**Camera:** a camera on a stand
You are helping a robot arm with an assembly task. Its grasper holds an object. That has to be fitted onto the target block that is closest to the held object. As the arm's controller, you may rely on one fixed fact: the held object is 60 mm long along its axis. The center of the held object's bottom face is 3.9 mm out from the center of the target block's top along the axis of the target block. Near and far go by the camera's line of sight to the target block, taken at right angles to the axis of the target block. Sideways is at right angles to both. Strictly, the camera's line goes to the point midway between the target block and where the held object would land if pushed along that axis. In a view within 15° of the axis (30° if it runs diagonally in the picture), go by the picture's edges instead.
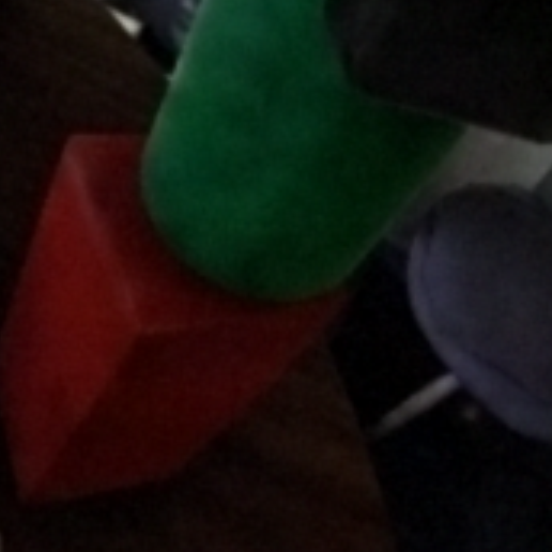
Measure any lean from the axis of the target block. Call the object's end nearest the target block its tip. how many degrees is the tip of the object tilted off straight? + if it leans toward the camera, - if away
-7°
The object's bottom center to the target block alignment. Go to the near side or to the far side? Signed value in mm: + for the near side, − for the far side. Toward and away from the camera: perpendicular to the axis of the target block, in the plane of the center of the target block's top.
2.7
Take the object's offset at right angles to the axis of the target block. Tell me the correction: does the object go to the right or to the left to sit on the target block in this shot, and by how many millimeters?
To the left, 3.3 millimeters
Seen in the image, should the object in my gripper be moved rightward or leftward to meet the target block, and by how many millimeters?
Leftward, 3.3 mm
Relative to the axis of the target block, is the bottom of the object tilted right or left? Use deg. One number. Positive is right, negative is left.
1
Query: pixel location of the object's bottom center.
(255, 197)
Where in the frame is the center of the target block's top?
(210, 216)
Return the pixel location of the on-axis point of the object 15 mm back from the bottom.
(305, 108)
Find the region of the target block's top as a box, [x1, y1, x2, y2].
[66, 131, 353, 335]
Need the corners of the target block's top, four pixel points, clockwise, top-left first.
(66, 132), (257, 131), (353, 300), (139, 335)
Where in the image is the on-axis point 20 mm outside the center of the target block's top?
(283, 89)
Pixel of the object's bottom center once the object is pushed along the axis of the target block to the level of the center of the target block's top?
(241, 218)
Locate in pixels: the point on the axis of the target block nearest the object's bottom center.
(223, 194)
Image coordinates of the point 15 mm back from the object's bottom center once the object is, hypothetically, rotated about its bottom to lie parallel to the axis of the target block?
(313, 102)
